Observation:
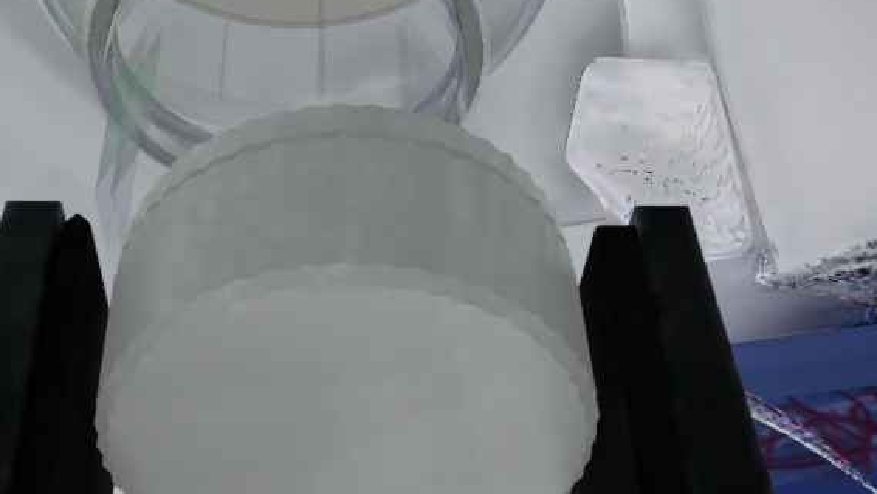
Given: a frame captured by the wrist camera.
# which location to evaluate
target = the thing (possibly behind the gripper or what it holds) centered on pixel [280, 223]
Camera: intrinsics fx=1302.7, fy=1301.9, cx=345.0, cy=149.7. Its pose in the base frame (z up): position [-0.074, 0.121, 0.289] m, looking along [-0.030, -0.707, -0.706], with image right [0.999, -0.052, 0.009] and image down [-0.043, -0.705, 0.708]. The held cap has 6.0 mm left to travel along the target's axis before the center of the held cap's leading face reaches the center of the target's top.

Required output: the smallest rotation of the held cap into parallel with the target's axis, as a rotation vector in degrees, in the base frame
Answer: [5, 0, 0]
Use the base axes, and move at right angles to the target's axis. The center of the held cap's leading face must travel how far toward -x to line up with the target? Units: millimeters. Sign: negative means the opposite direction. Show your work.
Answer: Move to the right ≈ -5.7 mm, along [1.00, -0.08, 0.00]
Move away from the viewer ≈ -0.1 mm, along [-0.08, -1.00, 0.00]
x: -5.7 × 1.0 + -0.1 × -0.08 = -5.7 mm
=> +5.7
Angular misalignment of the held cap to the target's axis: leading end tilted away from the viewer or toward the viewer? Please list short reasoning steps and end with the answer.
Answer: Leading end at [344, 276]
10 mm back along its center line: [346, 365]
If it were straight, that would be at [345, 372]
The difference has a component of 6.5 px toward the viewer
At about 7.26 px/mm, that's 6.5 / 7.26 = 0.9 mm
Its rear end leans asin(0.9 / 10) = 5° that way, so its leading end points away from the viewer
=> away
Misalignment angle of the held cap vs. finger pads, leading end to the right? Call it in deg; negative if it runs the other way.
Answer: 0
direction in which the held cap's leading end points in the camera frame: [-0.01, -0.64, 0.77]
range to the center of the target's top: 11.7 cm
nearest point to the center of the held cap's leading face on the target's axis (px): [279, 275]
